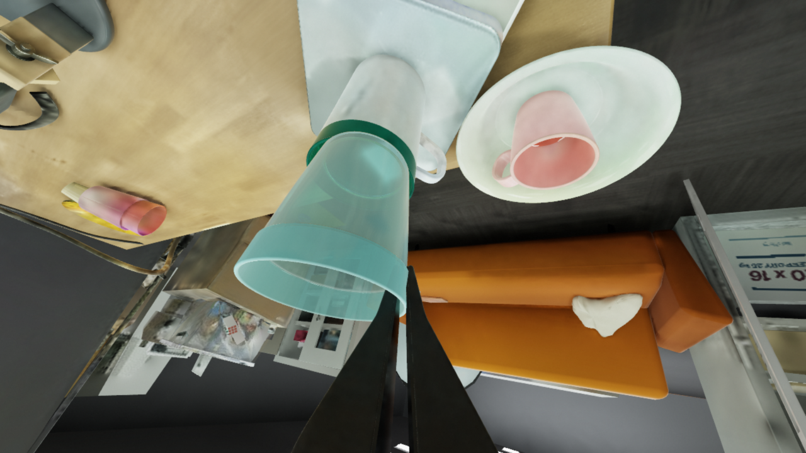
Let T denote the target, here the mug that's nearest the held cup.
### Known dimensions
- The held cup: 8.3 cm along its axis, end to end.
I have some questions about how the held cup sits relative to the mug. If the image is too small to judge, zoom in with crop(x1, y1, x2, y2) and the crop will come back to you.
crop(210, 30, 520, 340)
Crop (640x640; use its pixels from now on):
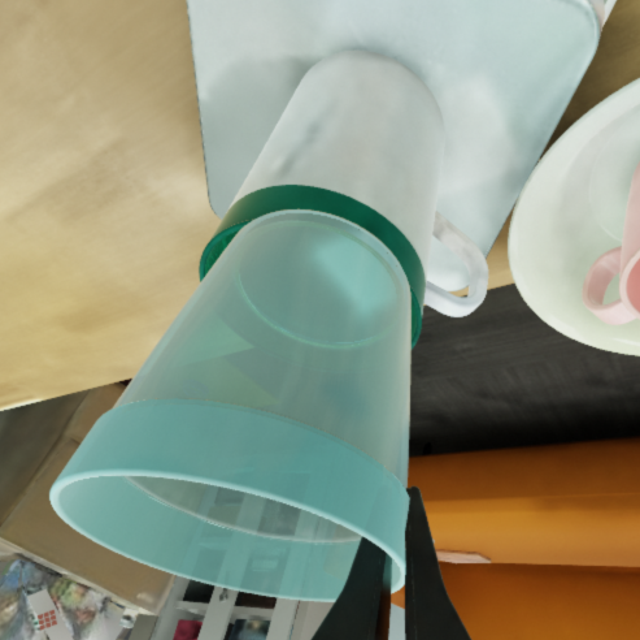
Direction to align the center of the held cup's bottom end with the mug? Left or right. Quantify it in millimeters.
0.6 mm left
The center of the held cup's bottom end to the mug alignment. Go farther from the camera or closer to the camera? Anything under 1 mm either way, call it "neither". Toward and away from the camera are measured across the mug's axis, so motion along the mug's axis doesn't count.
farther
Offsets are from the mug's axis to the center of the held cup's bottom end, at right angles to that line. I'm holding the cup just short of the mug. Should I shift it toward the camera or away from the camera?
I should shift it away from the camera.
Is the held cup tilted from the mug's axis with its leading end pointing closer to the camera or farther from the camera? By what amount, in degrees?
4.1° farther
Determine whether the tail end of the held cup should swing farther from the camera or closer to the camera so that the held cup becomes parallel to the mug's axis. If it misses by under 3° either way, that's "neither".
farther
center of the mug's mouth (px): [311, 310]
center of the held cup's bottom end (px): [321, 285]
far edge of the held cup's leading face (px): [303, 338]
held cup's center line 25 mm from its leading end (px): [300, 348]
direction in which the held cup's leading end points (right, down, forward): [0.14, -0.82, 0.55]
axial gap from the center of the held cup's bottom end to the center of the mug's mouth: 3.2 mm
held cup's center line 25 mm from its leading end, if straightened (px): [299, 352]
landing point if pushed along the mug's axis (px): [323, 277]
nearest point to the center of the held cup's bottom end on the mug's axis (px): [308, 318]
